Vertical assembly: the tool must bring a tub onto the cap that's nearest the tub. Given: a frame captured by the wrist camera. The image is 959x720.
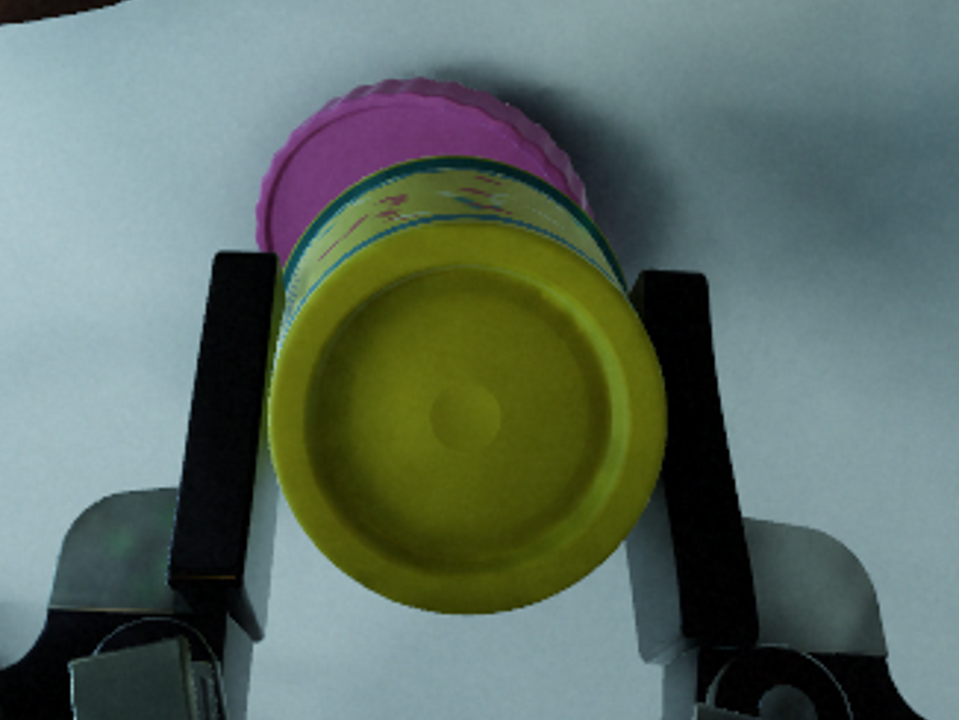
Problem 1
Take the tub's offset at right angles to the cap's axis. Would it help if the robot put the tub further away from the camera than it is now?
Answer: Yes

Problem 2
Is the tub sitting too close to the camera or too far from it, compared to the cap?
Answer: Too close

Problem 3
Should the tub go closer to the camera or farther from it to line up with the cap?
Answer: Farther

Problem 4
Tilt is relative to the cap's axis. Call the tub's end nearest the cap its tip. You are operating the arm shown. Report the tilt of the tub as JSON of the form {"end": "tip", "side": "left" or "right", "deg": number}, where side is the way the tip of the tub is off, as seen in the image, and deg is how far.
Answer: {"end": "tip", "side": "left", "deg": 4}

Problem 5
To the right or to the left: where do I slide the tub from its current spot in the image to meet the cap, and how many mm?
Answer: To the left, 8.8 mm

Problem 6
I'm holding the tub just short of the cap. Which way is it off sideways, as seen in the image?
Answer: Right.

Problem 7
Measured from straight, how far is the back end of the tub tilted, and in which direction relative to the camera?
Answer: 27°, toward the camera

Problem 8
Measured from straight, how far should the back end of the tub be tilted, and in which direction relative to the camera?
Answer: 27°, away from the camera

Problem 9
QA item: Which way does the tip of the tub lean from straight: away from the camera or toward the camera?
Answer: The tip leans 27° away from the camera.
